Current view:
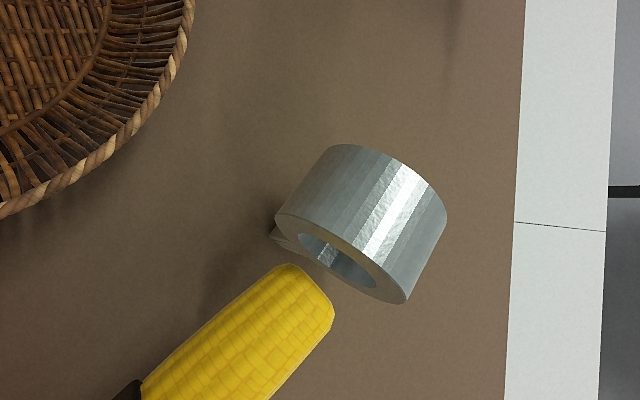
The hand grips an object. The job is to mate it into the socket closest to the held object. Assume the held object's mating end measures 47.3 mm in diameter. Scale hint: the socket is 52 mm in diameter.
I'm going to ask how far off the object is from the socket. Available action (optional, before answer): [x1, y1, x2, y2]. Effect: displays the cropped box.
[150, 150, 400, 400]
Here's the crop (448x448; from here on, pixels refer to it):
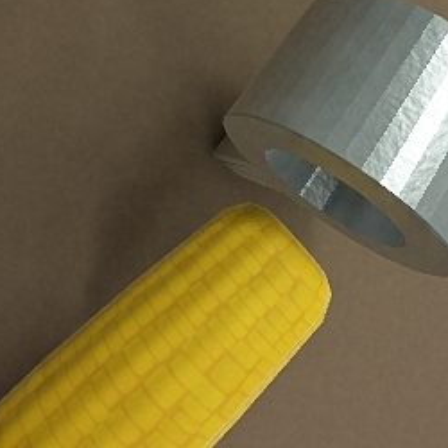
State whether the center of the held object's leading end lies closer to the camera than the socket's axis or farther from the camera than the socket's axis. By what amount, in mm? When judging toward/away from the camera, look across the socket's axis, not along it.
Can't tell exactly from this view: probably between 4.0 mm closer and 7.0 mm farther. A closer look or another angle would help.
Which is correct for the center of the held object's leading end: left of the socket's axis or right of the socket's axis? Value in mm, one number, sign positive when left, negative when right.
2.4
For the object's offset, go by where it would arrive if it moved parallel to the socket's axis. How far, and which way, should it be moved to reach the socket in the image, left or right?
2.4 mm right
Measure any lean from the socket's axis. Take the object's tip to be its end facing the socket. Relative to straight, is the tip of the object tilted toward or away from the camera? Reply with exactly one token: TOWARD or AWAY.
TOWARD
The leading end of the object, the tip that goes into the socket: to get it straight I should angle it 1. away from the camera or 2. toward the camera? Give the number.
1
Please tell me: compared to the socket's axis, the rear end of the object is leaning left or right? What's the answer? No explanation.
Left
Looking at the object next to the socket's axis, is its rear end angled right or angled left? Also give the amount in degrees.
13° left
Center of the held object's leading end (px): (296, 240)
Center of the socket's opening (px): (332, 199)
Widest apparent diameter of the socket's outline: 167 px
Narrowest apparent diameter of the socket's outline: 36 px
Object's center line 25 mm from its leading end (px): (235, 299)
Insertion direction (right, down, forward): [0.55, -0.76, 0.34]
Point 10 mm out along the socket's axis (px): (315, 226)
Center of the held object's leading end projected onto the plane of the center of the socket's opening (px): (324, 197)
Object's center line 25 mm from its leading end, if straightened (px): (249, 312)
